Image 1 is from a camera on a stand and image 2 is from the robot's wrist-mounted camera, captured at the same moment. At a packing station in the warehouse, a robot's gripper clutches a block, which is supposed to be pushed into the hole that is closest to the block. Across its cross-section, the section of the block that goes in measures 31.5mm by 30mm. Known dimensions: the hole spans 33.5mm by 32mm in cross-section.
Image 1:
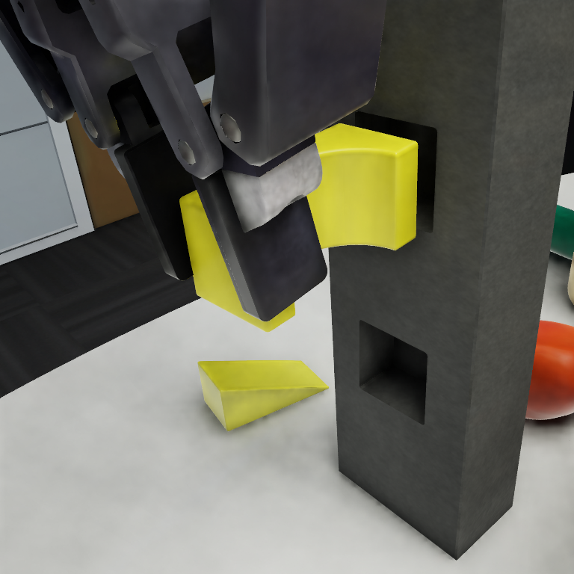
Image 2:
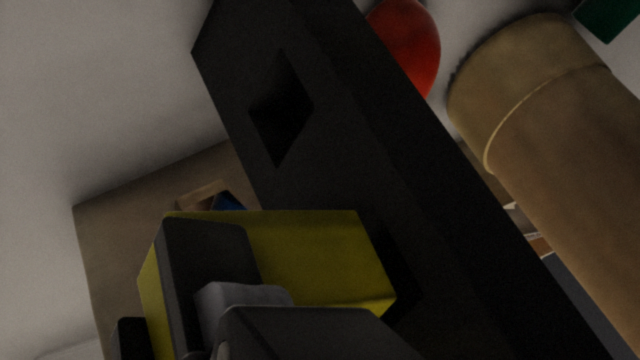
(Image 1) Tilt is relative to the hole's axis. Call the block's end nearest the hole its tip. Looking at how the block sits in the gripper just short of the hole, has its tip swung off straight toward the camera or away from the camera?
Its tip has swung 2° away from the camera.

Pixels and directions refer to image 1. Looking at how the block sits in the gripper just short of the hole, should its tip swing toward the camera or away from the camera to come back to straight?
Its tip should swing 2° toward the camera.

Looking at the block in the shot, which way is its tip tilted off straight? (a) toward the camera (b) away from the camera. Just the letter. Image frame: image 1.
b

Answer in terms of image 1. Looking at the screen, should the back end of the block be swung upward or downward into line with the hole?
upward

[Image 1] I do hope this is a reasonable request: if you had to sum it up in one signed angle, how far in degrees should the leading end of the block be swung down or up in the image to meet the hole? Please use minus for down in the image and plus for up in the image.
-4°

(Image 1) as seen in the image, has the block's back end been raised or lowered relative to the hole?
it's been lowered.

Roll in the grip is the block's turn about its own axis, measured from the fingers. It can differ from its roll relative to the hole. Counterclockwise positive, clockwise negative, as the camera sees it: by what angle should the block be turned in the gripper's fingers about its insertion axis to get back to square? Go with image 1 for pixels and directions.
8°

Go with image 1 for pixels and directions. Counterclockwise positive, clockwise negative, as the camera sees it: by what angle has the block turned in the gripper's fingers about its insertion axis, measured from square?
-8°

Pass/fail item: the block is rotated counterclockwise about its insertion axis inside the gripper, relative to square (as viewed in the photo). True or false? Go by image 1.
False
